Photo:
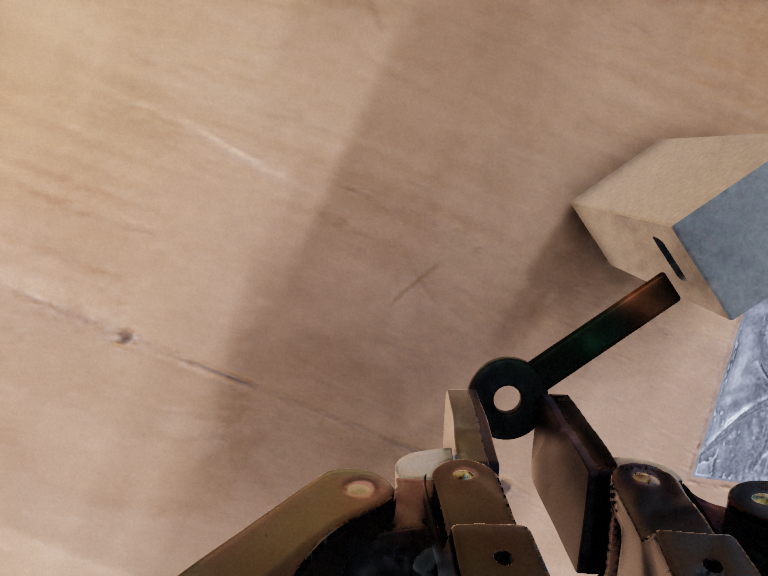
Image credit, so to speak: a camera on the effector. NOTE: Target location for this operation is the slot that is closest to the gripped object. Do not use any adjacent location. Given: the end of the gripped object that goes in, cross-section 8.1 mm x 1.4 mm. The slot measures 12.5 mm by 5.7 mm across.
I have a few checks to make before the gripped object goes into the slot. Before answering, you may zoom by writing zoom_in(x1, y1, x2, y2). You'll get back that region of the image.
zoom_in(518, 200, 768, 450)
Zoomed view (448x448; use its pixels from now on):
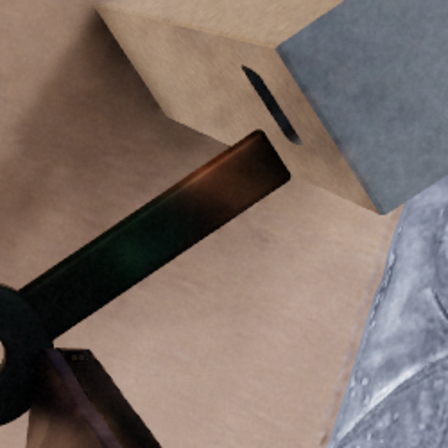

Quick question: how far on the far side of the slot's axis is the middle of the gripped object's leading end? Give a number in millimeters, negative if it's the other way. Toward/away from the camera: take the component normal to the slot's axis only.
-2.9

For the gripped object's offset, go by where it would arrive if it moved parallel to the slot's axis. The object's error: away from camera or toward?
Toward the camera.

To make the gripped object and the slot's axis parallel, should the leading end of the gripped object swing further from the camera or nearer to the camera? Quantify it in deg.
1 deg further

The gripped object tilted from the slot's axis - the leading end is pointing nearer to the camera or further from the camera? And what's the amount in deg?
1 deg nearer

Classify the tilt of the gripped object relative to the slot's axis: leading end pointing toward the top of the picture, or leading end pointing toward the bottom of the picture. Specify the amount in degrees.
1 deg up
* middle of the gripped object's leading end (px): (277, 152)
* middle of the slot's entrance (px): (272, 106)
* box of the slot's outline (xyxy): [242, 65, 302, 145]
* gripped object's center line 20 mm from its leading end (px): (144, 244)
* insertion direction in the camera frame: [0.82, -0.57, -0.09]
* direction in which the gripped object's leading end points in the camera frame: [0.80, -0.58, -0.11]
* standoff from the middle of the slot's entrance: 3.6 mm
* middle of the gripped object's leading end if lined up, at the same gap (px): (248, 122)
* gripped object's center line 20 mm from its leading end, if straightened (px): (143, 242)
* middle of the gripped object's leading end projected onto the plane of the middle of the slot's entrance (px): (302, 135)
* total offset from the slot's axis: 5.9 mm
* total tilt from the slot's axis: 1 deg
